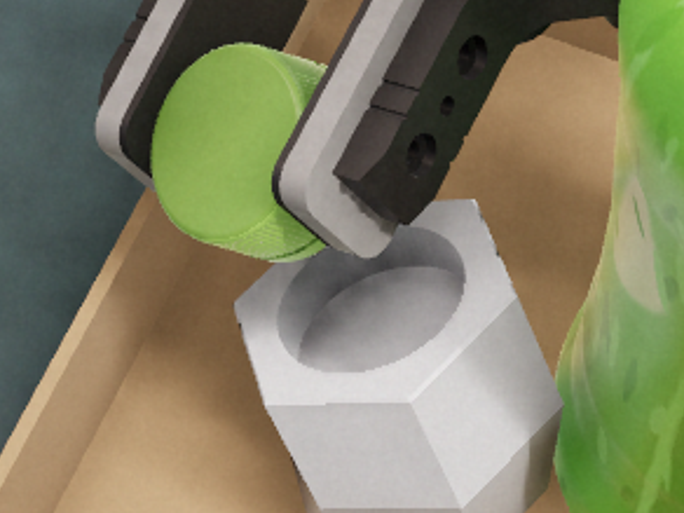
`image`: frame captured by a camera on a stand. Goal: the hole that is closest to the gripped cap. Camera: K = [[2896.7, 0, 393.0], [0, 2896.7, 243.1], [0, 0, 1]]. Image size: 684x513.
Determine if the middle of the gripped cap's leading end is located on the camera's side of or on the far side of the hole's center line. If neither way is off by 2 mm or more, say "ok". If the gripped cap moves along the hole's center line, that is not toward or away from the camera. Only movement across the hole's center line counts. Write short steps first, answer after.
Leading end at (292, 162), hole at (370, 297)
Gap along the axis ≈ 32.0 mm
Pushed straight in, it lands at (362, 306)
Its miss has a component of 4.2 px towards the camera
Scale that way ≈ 4.31 px/mm
Offset = 4.2 / 4.31 = 1.0 mm
Final answer: ok
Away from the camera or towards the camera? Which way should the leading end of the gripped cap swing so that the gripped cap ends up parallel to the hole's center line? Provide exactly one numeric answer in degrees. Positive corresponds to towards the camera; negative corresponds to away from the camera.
21
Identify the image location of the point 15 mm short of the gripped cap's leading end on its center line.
(227, 142)
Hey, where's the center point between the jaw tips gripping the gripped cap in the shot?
(250, 160)
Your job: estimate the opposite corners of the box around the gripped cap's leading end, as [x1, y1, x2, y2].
[214, 62, 373, 262]
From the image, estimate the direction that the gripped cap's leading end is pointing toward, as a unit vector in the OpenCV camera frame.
[0.60, 0.16, 0.79]
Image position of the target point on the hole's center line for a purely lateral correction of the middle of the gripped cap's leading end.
(301, 153)
